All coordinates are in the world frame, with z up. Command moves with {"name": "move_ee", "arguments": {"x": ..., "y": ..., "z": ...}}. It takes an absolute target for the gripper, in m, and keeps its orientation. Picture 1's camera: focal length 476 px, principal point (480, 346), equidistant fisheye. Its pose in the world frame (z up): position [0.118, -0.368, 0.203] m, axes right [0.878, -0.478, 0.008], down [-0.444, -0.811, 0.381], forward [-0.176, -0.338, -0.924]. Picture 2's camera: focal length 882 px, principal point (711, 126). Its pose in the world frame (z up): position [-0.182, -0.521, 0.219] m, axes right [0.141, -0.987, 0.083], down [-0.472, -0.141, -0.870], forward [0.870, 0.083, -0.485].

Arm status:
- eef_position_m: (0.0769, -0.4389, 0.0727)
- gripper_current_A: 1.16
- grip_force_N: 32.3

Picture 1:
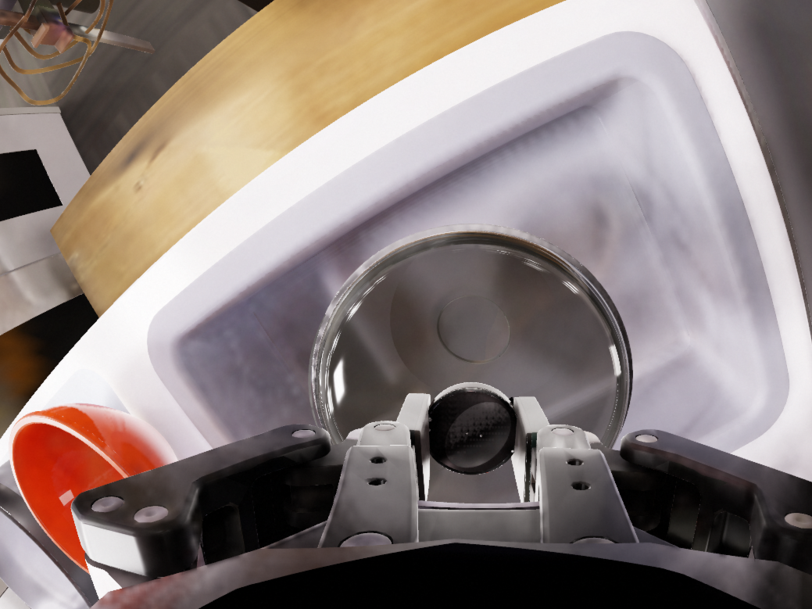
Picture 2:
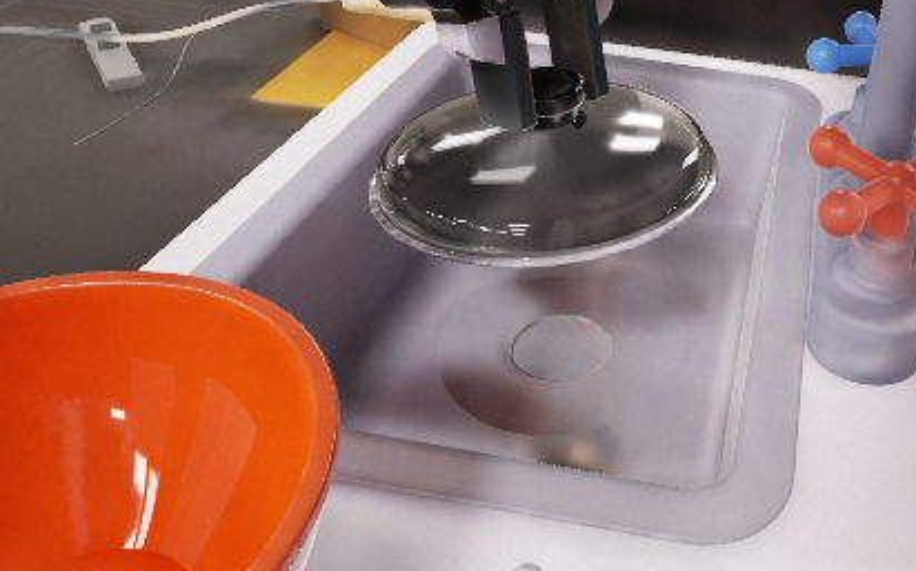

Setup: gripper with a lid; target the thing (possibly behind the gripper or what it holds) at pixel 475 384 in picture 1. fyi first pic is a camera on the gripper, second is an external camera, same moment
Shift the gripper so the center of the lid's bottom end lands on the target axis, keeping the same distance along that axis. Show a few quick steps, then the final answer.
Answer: Now at (0.0769, -0.4389, 0.0727)
Move by (-0.0004, -0.0031, 0.0000)
x: 0.0769 - 0.0004 = 0.0765
y: -0.4389 - 0.0031 = -0.4420
z: 0.0727 + 0.0000 = 0.0727
Answer: {"name": "move_ee", "arguments": {"x": 0.0765, "y": -0.4420, "z": 0.0727}}
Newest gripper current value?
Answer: 1.16 A
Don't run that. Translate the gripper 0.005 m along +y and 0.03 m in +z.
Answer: {"name": "move_ee", "arguments": {"x": 0.0769, "y": -0.4339, "z": 0.1027}}
